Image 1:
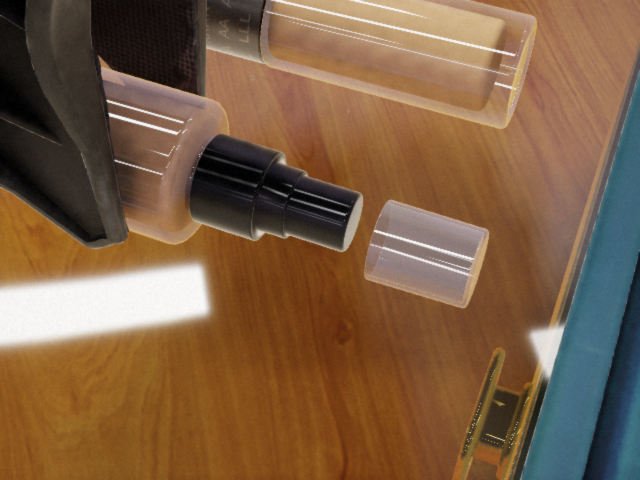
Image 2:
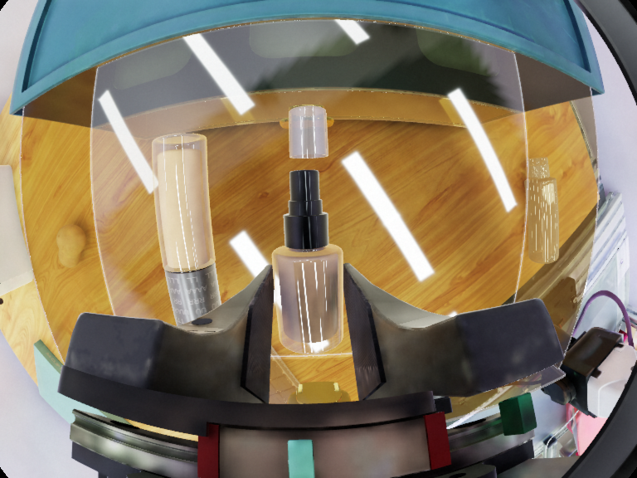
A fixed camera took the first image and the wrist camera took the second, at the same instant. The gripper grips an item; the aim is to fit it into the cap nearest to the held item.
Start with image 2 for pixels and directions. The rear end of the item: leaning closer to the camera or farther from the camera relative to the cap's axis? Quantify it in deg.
1 deg closer
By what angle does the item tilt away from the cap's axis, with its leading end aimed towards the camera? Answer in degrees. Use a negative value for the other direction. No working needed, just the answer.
-1
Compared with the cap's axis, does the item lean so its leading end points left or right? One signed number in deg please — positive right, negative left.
0
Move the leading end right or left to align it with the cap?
right
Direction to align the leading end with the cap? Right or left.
right
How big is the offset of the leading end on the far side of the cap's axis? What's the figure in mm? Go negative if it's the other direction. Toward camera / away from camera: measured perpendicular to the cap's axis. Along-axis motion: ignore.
0
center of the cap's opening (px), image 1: [378, 239]
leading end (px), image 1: [353, 223]
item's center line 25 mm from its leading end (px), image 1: [256, 192]
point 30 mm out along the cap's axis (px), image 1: [260, 203]
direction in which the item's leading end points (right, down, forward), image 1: [0.93, 0.30, -0.21]
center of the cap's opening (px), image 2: [309, 156]
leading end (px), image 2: [304, 170]
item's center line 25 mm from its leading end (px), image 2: [305, 220]
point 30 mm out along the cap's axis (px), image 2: [311, 215]
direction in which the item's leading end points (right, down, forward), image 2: [-0.03, -0.98, -0.18]
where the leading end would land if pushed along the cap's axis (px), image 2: [303, 156]
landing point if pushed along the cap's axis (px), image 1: [382, 231]
